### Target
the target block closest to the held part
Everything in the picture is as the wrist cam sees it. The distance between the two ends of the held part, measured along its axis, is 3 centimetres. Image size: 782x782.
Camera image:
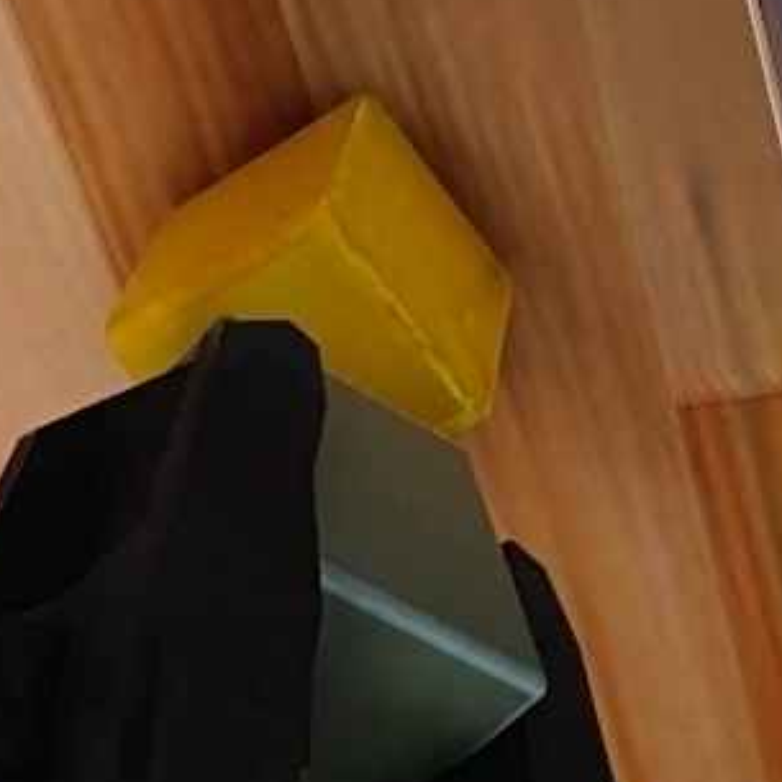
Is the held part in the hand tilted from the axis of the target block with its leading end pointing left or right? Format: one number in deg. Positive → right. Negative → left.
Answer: -19

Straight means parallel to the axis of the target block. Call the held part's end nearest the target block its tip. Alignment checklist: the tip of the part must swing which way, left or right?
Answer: right

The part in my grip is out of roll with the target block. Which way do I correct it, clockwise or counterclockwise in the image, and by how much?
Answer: Clockwise, by 14°.

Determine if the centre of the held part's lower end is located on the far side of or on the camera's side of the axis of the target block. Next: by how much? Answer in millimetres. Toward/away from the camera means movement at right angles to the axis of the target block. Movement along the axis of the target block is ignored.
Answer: 0.4 mm to the camera's side
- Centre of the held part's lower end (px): x=250, y=483
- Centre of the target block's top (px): x=288, y=382
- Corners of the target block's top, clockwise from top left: x=95, y=342, x=322, y=208, x=489, y=423, x=258, y=534
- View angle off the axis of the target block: 35°
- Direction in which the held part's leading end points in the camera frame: [-0.07, -0.57, 0.82]
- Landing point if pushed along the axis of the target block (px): x=288, y=378
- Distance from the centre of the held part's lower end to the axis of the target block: 0.5 mm
